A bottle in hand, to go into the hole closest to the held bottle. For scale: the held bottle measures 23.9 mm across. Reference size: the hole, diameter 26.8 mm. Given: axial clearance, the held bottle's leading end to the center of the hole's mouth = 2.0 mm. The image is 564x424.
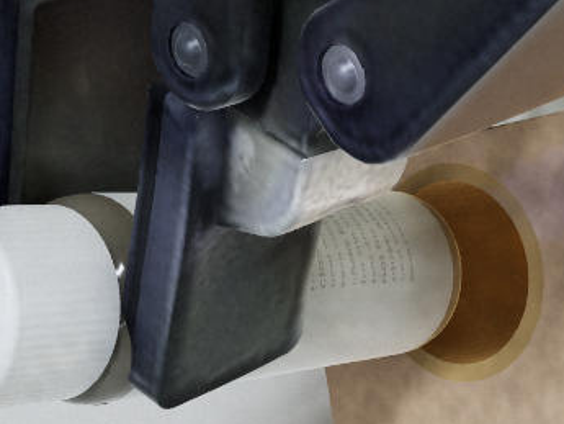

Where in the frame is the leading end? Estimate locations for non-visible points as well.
[400, 271]
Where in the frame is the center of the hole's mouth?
[453, 272]
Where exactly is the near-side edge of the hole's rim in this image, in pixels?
[527, 259]
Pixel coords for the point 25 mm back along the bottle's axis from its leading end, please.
[289, 281]
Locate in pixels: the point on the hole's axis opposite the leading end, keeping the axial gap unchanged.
[445, 274]
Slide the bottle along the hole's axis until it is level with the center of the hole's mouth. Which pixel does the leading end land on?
[409, 269]
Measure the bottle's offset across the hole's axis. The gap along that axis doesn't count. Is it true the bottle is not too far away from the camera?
No
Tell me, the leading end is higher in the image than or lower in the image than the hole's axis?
Higher
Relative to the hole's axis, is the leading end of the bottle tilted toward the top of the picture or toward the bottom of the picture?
Down
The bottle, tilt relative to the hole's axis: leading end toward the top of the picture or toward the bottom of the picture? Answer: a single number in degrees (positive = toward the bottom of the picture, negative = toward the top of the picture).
3
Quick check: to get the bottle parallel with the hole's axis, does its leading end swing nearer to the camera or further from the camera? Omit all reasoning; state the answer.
Nearer
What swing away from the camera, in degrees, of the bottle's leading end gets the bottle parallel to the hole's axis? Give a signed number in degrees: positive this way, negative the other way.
-5
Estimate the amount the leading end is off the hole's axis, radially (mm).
8 mm
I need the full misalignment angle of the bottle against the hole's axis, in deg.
6°
